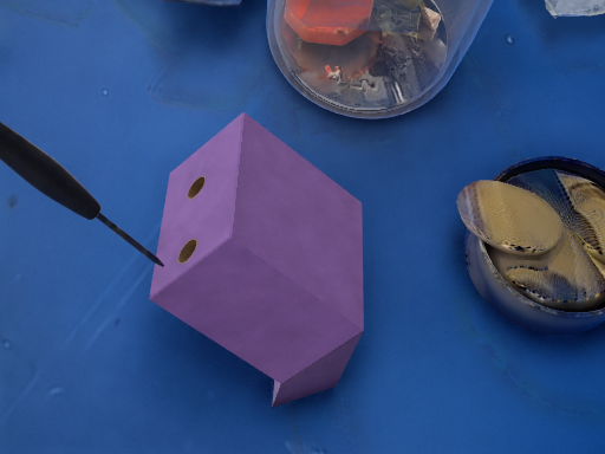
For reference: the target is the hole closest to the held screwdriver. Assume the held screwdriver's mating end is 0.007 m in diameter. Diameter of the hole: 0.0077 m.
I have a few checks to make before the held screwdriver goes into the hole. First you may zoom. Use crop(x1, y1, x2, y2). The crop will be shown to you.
crop(80, 180, 260, 360)
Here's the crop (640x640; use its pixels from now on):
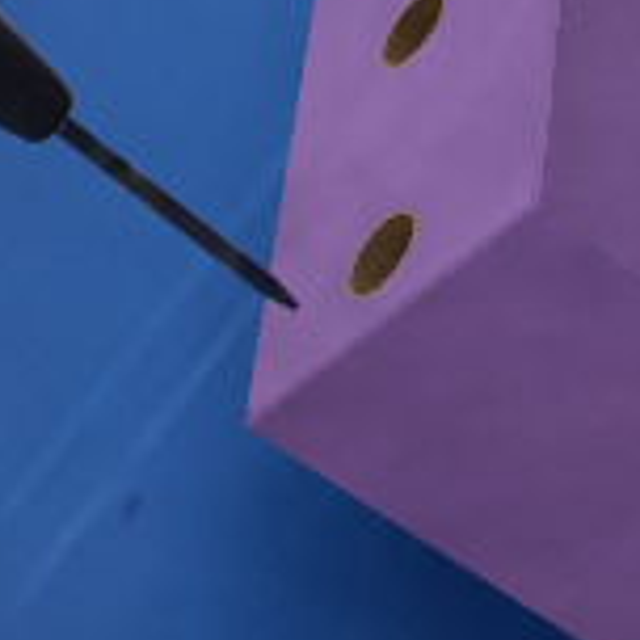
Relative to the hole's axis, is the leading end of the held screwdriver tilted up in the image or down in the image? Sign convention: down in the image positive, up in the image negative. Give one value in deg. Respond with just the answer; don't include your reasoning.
4
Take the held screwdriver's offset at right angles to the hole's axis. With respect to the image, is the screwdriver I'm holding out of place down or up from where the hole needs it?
down
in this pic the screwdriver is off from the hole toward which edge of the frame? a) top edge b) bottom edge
b
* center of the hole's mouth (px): [381, 254]
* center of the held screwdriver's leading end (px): [297, 308]
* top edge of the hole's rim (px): [408, 214]
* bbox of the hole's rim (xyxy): [350, 214, 413, 295]
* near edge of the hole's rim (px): [398, 264]
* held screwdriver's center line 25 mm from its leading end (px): [56, 121]
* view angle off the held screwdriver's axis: 69°
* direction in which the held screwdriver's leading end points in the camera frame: [0.69, 0.59, 0.42]
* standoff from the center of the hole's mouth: 0.4 cm
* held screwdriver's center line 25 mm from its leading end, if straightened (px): [46, 142]
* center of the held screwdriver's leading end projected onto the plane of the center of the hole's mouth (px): [334, 332]
